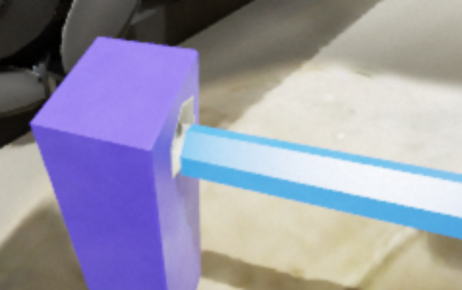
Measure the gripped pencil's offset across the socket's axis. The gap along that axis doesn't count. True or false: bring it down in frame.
False
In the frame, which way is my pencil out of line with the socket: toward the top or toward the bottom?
bottom
